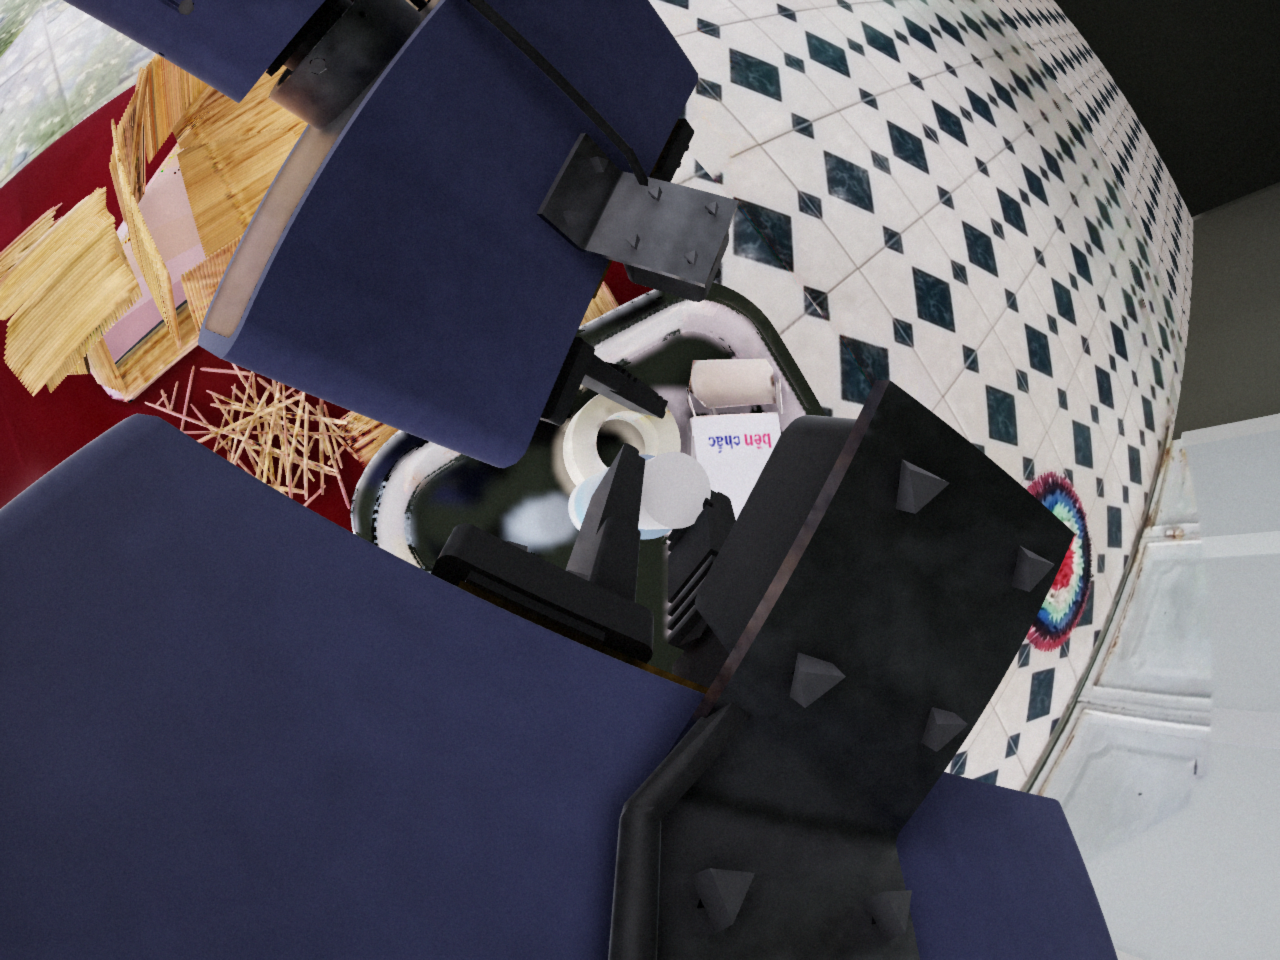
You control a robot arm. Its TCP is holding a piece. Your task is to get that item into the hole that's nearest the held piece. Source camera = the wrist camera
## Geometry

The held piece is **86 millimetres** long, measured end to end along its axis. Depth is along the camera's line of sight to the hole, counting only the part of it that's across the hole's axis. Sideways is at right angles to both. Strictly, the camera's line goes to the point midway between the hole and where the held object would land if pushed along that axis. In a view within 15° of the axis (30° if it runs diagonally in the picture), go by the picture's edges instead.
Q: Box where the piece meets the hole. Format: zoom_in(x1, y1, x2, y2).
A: zoom_in(440, 400, 740, 700)
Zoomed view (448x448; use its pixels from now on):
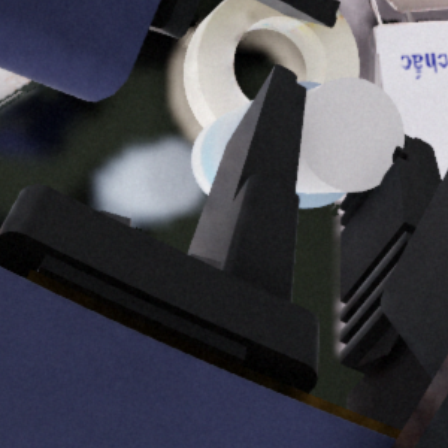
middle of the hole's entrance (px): x=280, y=64
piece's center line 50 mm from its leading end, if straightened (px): x=305, y=143

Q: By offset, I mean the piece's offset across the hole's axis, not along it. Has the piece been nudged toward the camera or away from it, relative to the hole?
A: Toward it
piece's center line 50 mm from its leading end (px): x=287, y=148
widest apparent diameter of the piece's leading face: 88 px
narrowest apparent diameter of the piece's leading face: 83 px
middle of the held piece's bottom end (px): x=233, y=160
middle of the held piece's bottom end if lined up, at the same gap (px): x=306, y=50
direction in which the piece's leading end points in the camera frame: [-0.27, 0.09, 0.96]

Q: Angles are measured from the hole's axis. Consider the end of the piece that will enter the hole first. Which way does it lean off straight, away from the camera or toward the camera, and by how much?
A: Away from the camera, 4°

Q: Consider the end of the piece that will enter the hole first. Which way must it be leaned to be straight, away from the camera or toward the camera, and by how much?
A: Toward the camera, 4°
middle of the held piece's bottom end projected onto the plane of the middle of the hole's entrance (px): x=212, y=165
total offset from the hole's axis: 34.1 mm
